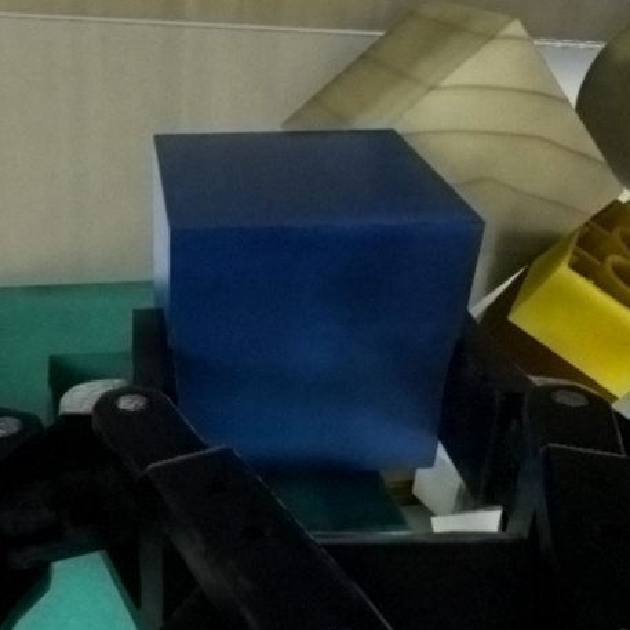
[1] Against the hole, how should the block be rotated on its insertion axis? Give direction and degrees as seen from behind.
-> Anticlockwise 2.3°

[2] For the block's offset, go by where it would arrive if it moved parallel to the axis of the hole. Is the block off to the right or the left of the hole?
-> It's off to the right.

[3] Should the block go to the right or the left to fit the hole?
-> It should go to the left.

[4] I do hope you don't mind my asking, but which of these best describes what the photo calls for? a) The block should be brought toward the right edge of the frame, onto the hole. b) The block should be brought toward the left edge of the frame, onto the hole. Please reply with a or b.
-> b

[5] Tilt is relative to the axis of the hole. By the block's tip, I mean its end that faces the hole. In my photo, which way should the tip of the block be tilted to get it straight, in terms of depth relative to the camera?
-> Toward the camera

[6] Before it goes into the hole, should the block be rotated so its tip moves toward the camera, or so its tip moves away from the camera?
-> It should be rotated so its tip moves toward the camera.

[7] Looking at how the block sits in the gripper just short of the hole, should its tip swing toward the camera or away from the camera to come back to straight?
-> Its tip should swing 4.1° toward the camera.
